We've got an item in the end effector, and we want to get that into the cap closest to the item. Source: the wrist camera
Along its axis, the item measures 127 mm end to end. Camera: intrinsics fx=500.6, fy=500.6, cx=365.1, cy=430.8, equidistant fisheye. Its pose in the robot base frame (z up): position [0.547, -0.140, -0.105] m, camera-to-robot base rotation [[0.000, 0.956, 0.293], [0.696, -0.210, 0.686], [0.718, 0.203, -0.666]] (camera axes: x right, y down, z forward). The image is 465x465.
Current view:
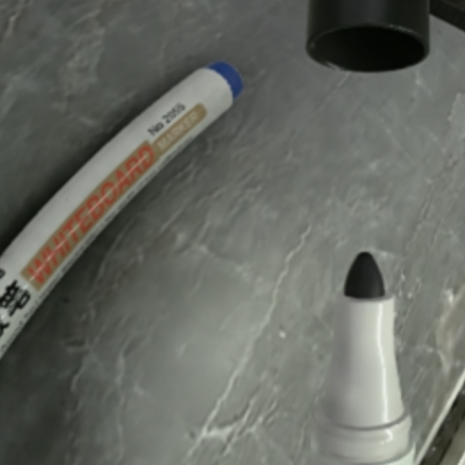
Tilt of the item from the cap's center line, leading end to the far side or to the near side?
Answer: near side

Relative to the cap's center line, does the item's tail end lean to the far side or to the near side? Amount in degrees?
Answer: 12° to the far side

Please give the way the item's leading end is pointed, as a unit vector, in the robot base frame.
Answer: [-0.97, -0.16, 0.17]

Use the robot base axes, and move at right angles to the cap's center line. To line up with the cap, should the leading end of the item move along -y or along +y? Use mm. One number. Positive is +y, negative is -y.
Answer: 0.0

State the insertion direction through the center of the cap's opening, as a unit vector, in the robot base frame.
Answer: [-1.00, 0.00, 0.02]

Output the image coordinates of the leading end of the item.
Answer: [364, 251]

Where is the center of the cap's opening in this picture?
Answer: [367, 51]

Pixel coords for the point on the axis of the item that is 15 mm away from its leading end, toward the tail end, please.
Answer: [363, 375]

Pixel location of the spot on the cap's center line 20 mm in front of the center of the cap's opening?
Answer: [364, 213]

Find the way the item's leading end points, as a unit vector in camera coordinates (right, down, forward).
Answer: [0.01, -0.86, -0.50]

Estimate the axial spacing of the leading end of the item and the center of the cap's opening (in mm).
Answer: 24.3

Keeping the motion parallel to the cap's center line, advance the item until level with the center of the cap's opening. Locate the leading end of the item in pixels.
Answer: [368, 51]

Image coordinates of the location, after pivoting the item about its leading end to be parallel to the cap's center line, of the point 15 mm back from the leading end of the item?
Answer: [362, 383]
